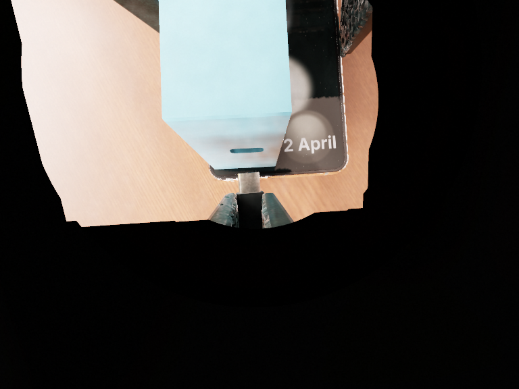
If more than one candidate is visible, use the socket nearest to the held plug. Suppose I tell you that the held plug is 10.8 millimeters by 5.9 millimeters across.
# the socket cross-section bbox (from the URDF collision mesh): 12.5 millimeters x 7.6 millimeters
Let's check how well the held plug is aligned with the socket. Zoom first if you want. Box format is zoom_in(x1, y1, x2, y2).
zoom_in(190, 110, 320, 240)
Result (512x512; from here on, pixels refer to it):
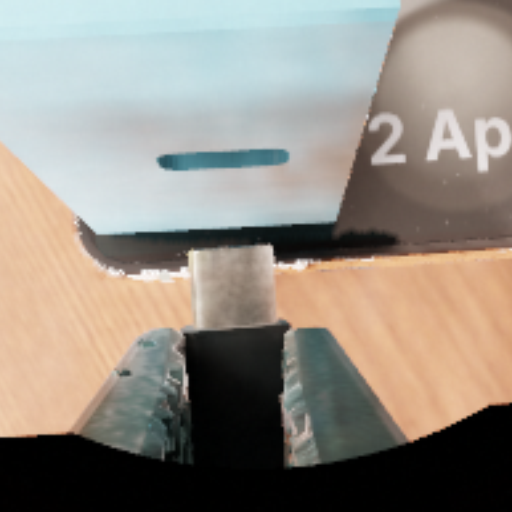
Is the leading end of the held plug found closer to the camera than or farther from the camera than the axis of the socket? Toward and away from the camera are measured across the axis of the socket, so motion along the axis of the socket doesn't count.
farther
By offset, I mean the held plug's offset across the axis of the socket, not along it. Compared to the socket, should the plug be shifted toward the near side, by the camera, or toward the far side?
Toward the near side, 2.0 mm.
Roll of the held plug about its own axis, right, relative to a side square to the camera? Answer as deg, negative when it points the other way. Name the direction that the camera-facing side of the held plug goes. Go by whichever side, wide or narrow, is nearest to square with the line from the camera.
8
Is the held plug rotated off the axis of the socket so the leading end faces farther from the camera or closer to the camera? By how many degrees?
12° closer
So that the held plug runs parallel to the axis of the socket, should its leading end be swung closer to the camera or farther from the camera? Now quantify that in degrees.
12° farther
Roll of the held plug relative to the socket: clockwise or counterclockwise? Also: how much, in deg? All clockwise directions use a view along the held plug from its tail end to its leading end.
10° clockwise
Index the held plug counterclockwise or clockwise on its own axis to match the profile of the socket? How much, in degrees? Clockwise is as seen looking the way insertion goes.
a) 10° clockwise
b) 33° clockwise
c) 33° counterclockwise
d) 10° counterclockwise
d
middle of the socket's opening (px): [223, 160]
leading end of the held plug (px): [230, 247]
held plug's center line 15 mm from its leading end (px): [240, 401]
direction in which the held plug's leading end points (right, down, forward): [-0.06, -0.99, -0.15]
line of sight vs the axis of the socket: 78°
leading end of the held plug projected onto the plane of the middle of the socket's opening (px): [226, 164]
